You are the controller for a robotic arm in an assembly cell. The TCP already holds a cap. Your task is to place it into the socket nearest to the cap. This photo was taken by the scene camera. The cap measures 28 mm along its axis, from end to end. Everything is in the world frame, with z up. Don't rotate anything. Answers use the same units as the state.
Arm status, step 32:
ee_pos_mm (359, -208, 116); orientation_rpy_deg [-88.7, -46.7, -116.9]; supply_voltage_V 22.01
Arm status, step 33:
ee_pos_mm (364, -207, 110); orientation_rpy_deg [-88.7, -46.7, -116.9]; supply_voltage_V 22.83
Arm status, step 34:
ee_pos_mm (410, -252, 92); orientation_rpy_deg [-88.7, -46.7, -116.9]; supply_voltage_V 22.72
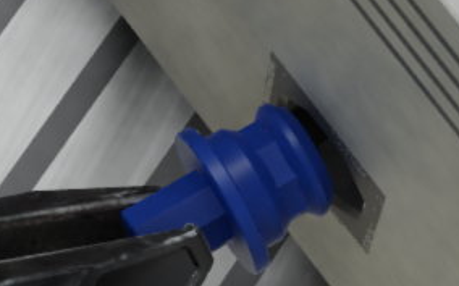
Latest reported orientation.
[-88.7, -46.7, -116.9]
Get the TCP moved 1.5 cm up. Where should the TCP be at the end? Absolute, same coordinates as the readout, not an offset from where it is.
(410, -252, 107)
